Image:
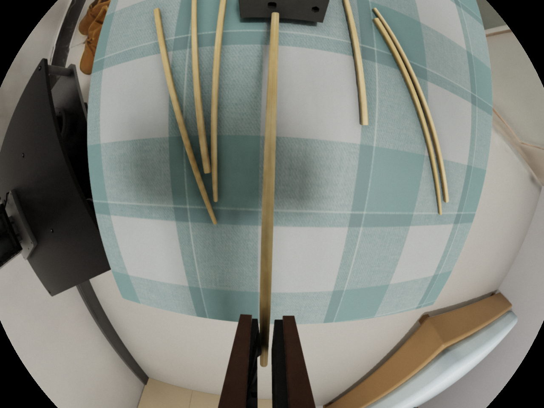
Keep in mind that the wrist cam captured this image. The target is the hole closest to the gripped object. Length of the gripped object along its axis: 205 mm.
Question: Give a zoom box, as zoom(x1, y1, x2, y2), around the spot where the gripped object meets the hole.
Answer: zoom(240, 0, 340, 100)
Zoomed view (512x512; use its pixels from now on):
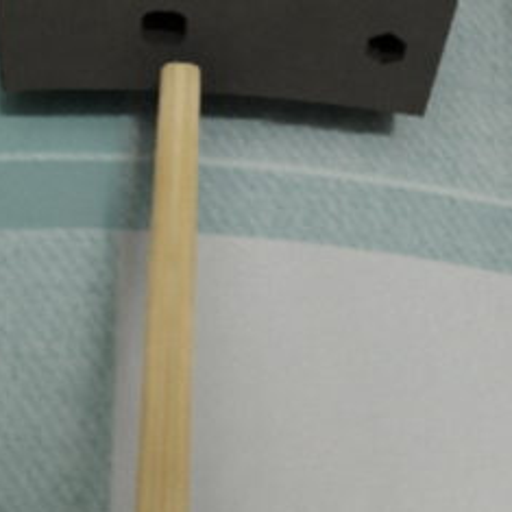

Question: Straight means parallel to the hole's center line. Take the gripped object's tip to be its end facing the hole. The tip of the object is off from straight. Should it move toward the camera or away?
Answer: toward

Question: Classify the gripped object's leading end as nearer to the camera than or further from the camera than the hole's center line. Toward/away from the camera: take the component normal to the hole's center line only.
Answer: further

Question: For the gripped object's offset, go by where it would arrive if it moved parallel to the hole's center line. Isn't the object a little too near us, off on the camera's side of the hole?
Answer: No
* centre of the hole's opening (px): (164, 28)
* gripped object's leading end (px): (180, 75)
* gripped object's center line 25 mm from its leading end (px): (176, 170)
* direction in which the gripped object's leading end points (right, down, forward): [0.03, -0.99, 0.11]
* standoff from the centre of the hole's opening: 5.3 mm
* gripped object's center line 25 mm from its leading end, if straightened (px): (175, 176)
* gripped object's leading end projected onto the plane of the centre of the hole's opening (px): (181, 57)
